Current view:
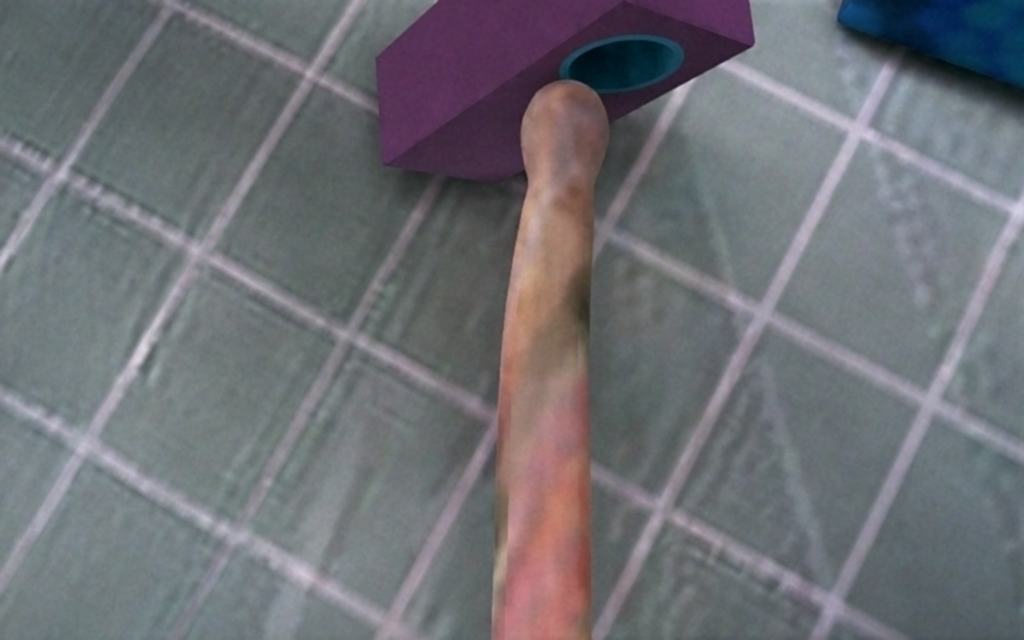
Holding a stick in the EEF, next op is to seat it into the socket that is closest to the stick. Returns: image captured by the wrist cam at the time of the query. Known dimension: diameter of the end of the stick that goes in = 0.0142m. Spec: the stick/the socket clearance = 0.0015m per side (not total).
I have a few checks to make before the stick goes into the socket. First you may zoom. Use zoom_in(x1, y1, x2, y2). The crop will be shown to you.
zoom_in(310, 10, 710, 410)
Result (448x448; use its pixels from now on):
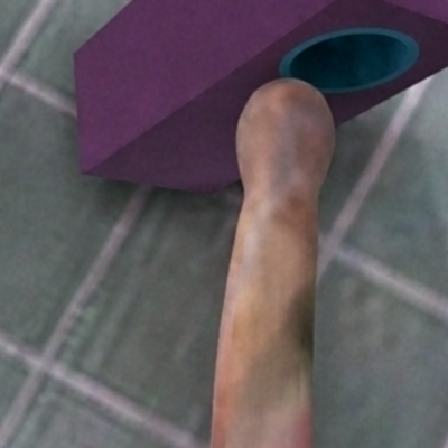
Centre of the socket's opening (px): (348, 62)
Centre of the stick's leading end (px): (287, 83)
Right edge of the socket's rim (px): (408, 53)
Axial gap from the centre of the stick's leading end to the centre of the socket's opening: 0.21 cm
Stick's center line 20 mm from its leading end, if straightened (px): (301, 214)
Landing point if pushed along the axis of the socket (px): (286, 69)
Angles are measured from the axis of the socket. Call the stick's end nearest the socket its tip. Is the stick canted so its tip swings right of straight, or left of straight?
Right
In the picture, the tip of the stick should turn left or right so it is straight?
left
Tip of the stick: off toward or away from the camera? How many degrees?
Away, 2°
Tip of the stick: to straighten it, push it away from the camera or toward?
Toward
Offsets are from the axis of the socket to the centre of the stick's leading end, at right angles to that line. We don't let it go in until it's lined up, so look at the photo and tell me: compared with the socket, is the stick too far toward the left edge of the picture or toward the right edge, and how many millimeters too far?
Toward the left edge, 9.1 mm
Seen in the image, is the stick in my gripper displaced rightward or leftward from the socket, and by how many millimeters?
Leftward, 9.1 mm
